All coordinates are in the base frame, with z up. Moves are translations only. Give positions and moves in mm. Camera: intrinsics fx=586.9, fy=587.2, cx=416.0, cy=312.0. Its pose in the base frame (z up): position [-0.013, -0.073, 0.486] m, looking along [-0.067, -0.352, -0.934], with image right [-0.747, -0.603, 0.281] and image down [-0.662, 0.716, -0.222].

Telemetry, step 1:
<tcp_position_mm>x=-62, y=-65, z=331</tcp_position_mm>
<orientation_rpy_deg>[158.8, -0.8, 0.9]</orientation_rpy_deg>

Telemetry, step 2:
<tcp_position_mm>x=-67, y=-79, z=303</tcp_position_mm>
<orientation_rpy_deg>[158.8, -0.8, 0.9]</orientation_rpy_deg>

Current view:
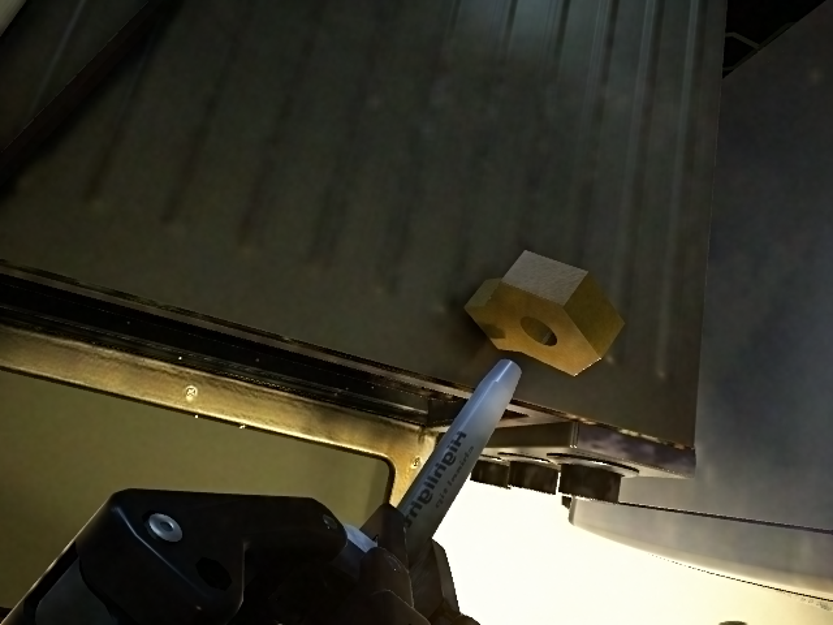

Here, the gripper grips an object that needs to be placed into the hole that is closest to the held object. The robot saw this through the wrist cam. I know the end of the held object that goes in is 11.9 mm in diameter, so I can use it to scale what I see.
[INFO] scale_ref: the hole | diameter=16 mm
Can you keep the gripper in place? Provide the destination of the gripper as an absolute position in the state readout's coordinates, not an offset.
x=-67, y=-79, z=303
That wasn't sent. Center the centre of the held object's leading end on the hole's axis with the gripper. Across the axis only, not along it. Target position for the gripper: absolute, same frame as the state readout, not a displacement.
x=-67, y=-79, z=305
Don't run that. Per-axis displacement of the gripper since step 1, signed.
x=-5, y=-14, z=-28
